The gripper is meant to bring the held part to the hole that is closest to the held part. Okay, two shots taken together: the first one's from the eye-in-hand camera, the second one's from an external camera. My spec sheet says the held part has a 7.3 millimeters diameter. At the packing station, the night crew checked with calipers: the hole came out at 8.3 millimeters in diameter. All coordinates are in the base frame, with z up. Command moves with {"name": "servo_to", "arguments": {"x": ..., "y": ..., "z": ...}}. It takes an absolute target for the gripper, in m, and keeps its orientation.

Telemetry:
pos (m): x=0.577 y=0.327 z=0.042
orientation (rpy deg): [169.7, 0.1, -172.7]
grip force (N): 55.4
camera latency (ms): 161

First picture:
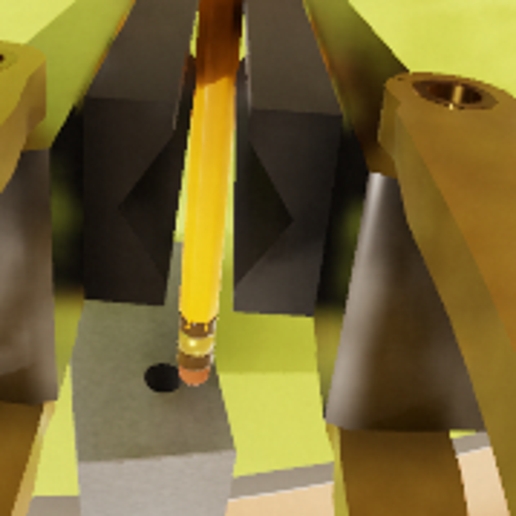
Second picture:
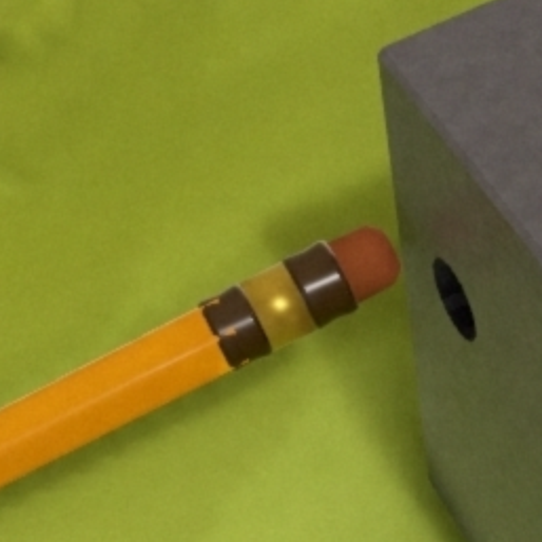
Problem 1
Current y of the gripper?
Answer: 0.327
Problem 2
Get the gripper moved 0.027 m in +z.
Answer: {"name": "servo_to", "arguments": {"x": 0.577, "y": 0.327, "z": 0.069}}
